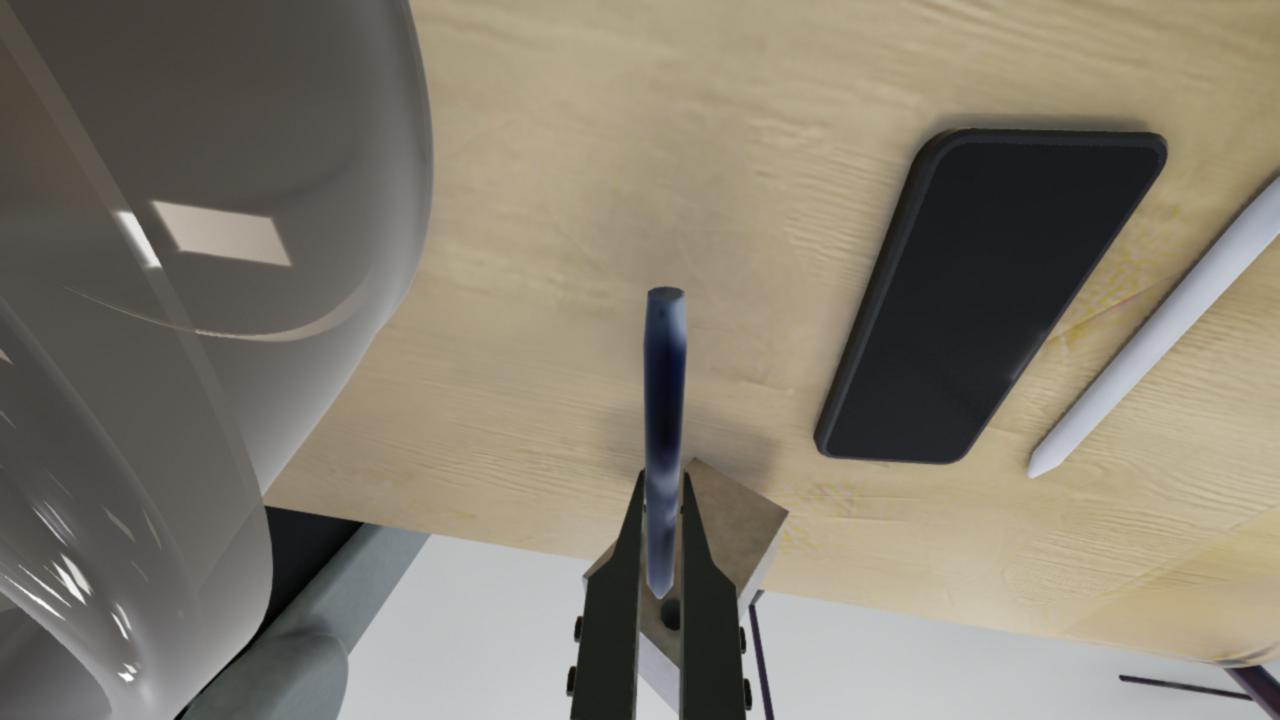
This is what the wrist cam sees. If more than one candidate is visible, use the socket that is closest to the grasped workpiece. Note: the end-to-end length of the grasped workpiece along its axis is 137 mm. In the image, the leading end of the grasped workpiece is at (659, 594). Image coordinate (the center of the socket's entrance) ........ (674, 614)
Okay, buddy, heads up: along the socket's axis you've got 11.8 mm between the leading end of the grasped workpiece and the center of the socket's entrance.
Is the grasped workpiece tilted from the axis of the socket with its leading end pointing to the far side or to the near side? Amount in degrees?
Near side, 1 degree
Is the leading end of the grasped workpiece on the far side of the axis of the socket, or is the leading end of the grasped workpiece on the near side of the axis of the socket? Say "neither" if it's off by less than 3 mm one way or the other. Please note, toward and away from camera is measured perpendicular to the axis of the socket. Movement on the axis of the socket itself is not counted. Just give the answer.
neither
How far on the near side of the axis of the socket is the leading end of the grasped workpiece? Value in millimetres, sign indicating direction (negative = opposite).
-1.8
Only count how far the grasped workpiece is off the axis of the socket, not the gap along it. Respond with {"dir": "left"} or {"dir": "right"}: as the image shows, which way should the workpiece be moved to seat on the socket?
{"dir": "right"}
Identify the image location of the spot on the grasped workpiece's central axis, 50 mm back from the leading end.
(661, 524)
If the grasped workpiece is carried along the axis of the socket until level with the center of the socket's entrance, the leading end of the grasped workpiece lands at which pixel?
(659, 608)
